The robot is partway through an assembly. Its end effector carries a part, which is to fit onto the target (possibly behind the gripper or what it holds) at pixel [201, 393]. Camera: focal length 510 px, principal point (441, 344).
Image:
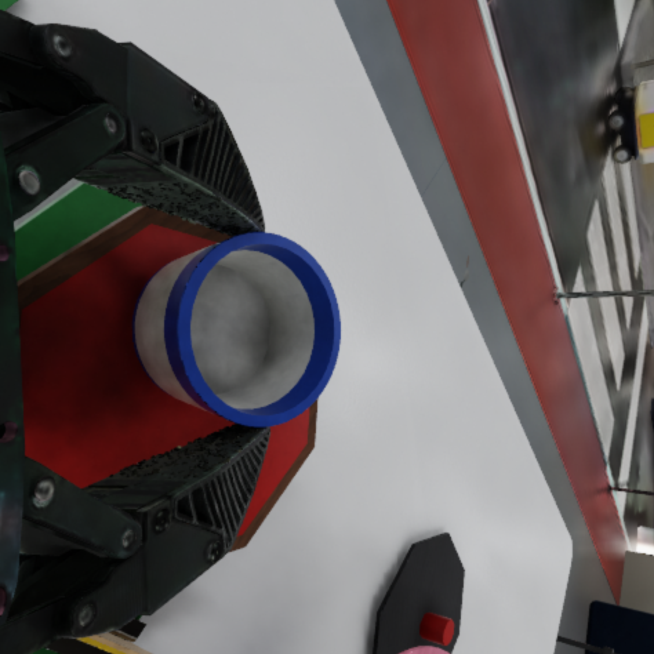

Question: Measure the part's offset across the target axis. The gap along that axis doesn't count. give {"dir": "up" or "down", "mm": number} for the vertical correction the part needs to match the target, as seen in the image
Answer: {"dir": "down", "mm": 25.7}

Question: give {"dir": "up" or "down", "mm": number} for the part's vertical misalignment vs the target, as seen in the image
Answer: {"dir": "up", "mm": 25.7}

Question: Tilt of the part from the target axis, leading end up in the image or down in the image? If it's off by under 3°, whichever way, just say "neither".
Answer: neither

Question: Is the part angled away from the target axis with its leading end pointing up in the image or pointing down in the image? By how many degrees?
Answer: 0.4° up

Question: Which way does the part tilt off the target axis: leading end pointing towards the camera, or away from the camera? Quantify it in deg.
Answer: 4.3° away

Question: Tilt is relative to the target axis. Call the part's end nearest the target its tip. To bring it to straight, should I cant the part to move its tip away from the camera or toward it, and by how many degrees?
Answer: Tip toward the camera, 4.3°
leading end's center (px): (210, 329)
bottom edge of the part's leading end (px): (203, 404)
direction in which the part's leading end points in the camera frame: [-0.83, -0.02, 0.55]
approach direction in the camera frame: [-0.87, -0.02, 0.49]
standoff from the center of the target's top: 4.0 mm
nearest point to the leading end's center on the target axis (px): (208, 394)
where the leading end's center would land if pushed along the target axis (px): (203, 329)
